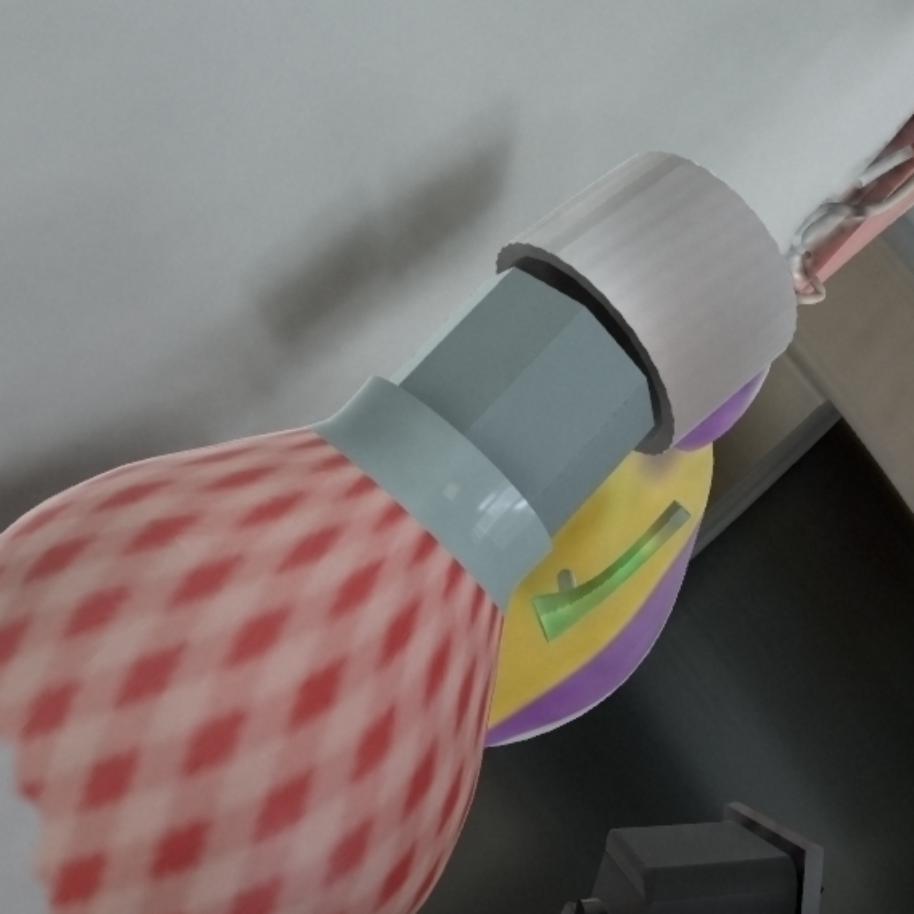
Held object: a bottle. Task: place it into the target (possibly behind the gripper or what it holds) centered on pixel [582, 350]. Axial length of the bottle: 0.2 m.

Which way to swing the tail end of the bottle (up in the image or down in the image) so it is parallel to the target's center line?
Up
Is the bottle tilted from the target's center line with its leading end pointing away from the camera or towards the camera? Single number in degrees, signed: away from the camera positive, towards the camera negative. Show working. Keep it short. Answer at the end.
If it were straight, the bottle would be seen about 68° from end-on
It's seen about 70° from end-on
Its tail end leans 70 - 68 = 2° away from the camera, so its leading end points towards the camera
Answer: -2
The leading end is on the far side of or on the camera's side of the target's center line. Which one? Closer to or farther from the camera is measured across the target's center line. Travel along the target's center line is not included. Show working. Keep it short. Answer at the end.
Leading end at (570, 349), target at (582, 350)
Gap along the axis ≈ 2.5 mm
Pushed straight in, it lands at (586, 337)
Its miss has a component of 11.4 px towards the camera
Scale that way ≈ 3.2 px/mm
Offset = 11.4 / 3.2 = 3.6 mm
Answer: Camera's side
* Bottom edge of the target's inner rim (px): (650, 441)
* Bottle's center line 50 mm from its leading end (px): (263, 669)
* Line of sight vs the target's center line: 68°
